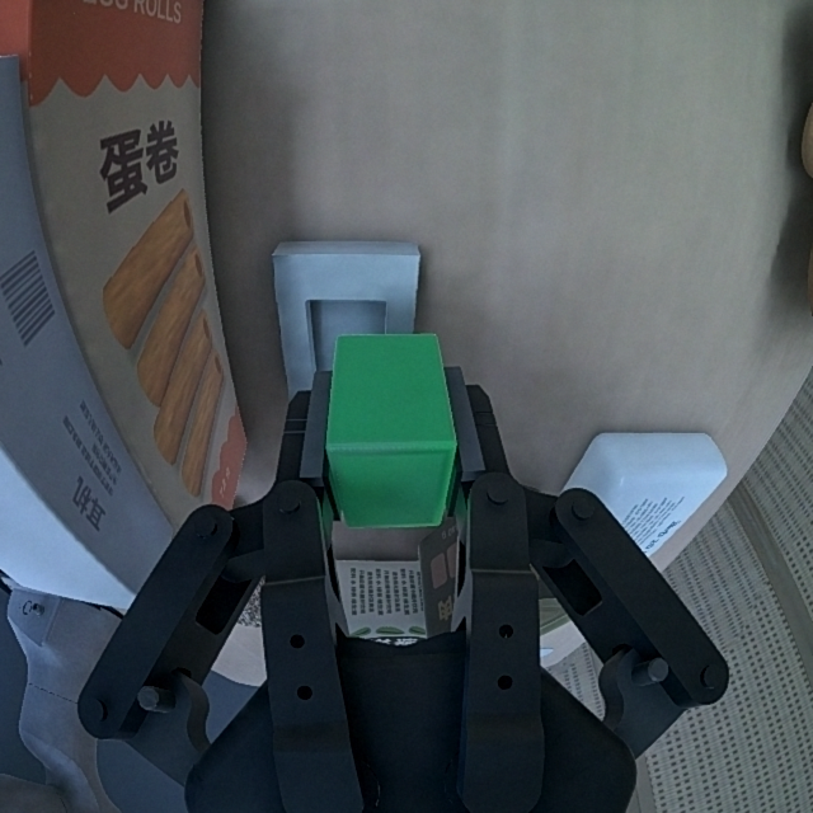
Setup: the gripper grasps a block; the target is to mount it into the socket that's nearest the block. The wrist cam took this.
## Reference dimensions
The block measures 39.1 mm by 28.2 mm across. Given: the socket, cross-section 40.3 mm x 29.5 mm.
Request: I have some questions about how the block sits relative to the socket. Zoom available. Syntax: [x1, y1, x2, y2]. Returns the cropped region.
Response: [190, 210, 570, 590]
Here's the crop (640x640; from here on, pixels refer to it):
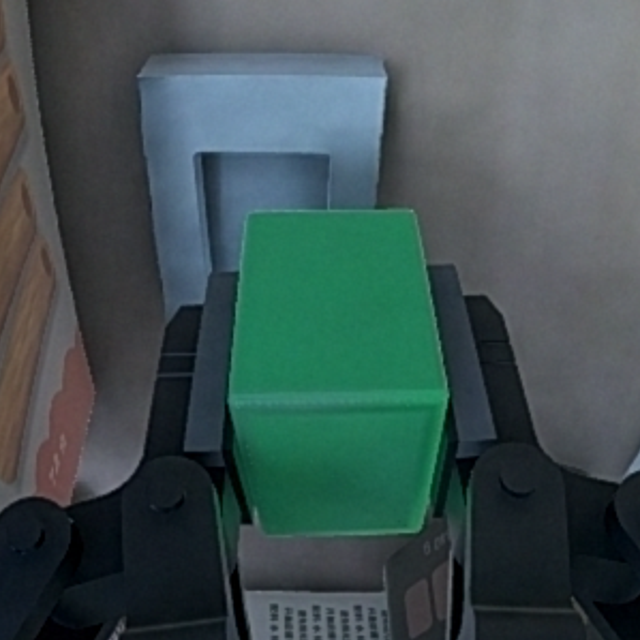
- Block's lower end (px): [331, 291]
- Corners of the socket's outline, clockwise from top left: [192, 151], [332, 152], [325, 301], [205, 300]
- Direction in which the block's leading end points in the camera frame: [-0.06, -0.73, 0.68]
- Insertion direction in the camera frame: [-0.07, -0.66, 0.75]
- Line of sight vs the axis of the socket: 33.1°
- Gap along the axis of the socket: 31 mm
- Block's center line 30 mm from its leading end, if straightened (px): [338, 414]
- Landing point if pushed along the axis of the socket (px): [327, 204]
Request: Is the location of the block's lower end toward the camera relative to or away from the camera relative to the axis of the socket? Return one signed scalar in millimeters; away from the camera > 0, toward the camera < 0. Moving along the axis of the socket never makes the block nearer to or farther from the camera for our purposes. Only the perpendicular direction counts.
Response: -7
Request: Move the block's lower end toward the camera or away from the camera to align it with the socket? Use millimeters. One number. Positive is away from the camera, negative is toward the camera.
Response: 7
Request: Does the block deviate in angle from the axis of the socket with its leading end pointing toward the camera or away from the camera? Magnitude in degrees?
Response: Toward, 5.5°
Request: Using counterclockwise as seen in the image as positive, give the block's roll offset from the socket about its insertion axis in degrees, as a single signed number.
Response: 2.9
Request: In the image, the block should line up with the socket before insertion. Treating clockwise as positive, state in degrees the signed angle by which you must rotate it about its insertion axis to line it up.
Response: +2.9°
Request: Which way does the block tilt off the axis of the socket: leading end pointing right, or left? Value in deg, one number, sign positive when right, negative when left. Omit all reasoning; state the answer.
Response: 0.0
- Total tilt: 5.5°
